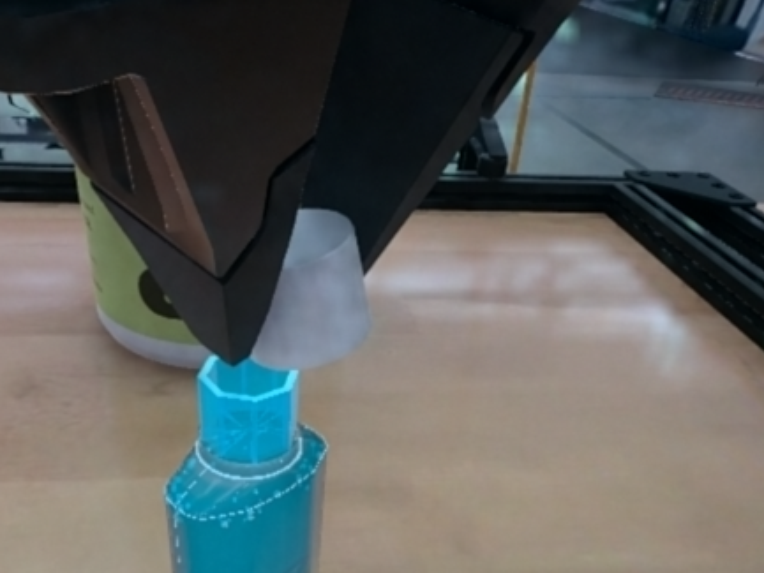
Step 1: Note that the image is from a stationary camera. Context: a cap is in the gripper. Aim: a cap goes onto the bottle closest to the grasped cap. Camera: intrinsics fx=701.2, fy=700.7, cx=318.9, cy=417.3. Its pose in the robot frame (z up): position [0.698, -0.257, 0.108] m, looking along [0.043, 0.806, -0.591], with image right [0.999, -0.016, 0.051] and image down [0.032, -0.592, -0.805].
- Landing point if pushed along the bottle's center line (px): (306, 367)
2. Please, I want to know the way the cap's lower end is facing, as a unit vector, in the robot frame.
[0.24, 0.04, -0.97]
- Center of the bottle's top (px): (248, 372)
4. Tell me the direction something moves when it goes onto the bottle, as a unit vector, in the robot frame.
[0.00, 0.00, -1.00]
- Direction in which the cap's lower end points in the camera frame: [0.19, 0.77, 0.62]
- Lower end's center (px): (307, 332)
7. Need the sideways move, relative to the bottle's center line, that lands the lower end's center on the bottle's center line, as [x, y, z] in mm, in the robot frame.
[-10.3, -2.4, 0.0]
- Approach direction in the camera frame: [-0.05, 0.81, 0.59]
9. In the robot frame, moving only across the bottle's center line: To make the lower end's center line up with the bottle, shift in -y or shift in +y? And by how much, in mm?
2.4 mm -y
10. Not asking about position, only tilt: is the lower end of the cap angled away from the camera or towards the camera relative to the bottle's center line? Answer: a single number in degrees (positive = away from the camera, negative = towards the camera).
+2
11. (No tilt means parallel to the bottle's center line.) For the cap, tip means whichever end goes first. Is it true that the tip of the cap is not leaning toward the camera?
Yes
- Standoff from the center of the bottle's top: 7.3 mm
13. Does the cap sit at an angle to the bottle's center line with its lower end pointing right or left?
Right
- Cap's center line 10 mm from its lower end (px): (296, 282)
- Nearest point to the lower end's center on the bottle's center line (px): (248, 337)
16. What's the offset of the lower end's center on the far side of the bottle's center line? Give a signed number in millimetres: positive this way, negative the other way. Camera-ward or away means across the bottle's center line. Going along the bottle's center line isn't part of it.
+2.2
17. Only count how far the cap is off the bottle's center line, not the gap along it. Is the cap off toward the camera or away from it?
away
